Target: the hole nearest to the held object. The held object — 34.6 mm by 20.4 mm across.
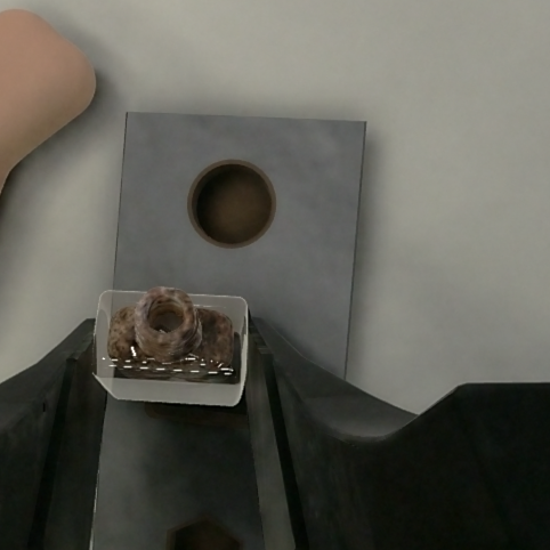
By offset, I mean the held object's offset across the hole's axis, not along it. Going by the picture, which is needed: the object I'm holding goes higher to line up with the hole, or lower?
lower
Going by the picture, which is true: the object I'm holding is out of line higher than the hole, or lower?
higher
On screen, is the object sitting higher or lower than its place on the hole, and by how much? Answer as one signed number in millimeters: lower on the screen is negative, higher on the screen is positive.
+5.4 mm
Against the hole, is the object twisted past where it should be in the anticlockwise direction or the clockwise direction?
anticlockwise
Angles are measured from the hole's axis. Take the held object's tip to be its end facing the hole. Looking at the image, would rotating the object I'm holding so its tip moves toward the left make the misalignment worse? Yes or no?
Yes
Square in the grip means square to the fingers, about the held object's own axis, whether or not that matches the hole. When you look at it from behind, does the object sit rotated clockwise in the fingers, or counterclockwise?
clockwise
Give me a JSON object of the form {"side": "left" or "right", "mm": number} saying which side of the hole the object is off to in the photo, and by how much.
{"side": "left", "mm": 10.0}
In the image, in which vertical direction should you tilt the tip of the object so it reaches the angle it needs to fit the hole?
Up
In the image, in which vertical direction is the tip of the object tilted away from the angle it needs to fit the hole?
Down
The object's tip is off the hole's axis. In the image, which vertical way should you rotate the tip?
Up
